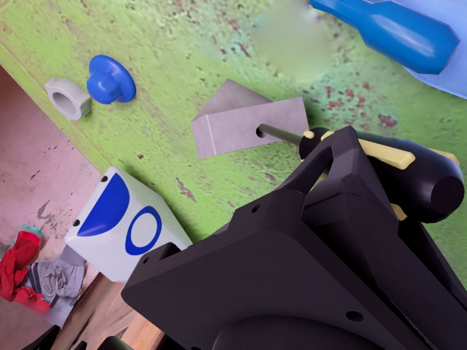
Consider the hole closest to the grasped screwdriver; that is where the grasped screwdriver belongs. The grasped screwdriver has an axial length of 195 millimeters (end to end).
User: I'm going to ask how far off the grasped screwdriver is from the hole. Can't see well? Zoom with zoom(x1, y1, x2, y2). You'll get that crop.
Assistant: zoom(200, 90, 300, 190)
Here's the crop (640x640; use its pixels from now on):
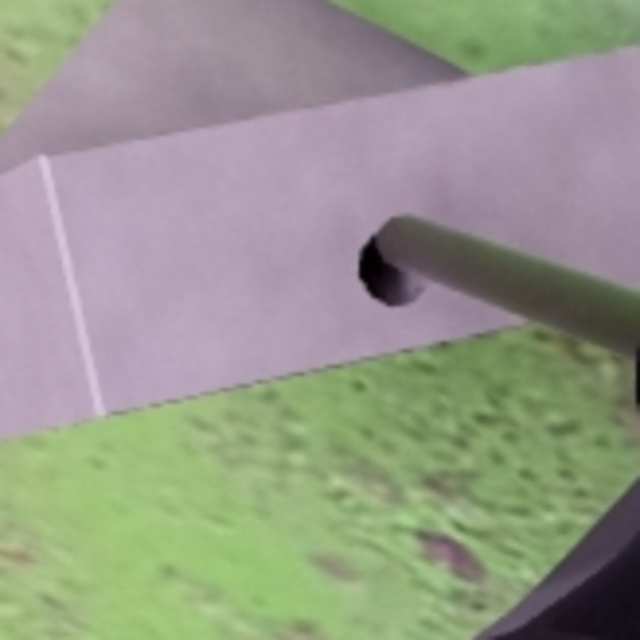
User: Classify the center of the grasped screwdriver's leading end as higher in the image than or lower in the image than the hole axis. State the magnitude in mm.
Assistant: higher, 4.5 mm
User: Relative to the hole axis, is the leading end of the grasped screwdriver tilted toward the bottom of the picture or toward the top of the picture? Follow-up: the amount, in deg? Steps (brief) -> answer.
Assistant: Leading end at [376, 231]
50 mm back along its center line: [533, 289]
If it were straight, that would be at [579, 165]
The difference has a component of 104.7 px toward the bottom of the picture
At about 10.62 px/mm, that's 104.7 / 10.62 = 9.9 mm
Its tail end leans asin(9.9 / 50) = 11° that way, so its leading end points toward the top of the picture
Answer: up, 11°
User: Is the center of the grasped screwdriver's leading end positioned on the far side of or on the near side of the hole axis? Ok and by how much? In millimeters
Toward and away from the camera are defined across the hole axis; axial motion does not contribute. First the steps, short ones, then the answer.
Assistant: Leading end at [376, 231], hole at [394, 267]
Gap along the axis ≈ 6.0 mm
Pushed straight in, it lands at [355, 238]
Its miss has a component of 28.4 px to the near side
Scale that way ≈ 8.21 px/mm
Offset = 28.4 / 8.21 = 3.5 mm
Answer: near side, 3.5 mm
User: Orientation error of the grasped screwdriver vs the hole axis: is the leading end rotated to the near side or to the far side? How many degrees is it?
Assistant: far side, 9°
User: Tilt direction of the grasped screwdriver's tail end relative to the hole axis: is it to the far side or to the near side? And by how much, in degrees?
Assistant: near side, 9°
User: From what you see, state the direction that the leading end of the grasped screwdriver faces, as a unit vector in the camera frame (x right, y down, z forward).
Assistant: [-0.24, -0.21, 0.95]
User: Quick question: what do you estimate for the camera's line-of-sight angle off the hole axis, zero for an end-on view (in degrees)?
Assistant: 24°
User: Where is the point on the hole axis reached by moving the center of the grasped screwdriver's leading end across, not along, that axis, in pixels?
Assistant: [415, 261]
